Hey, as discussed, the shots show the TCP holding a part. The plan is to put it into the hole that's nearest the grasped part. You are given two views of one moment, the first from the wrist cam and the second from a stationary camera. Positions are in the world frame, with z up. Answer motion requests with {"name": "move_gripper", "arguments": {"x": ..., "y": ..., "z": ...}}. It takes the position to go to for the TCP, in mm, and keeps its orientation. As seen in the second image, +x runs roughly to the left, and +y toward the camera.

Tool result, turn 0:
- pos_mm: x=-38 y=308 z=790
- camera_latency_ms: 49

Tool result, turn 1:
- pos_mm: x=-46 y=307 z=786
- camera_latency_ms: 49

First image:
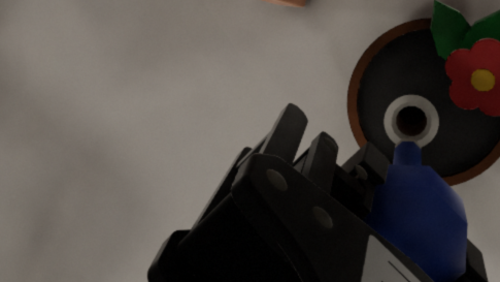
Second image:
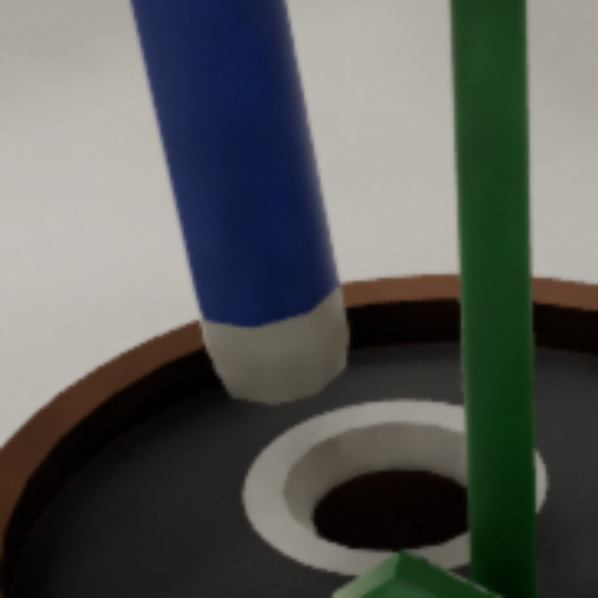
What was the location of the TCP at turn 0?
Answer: x=-38 y=308 z=790
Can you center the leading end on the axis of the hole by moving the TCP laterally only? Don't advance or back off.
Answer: {"name": "move_gripper", "arguments": {"x": -53, "y": 313, "z": 786}}
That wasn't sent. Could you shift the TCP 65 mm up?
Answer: {"name": "move_gripper", "arguments": {"x": -46, "y": 307, "z": 851}}
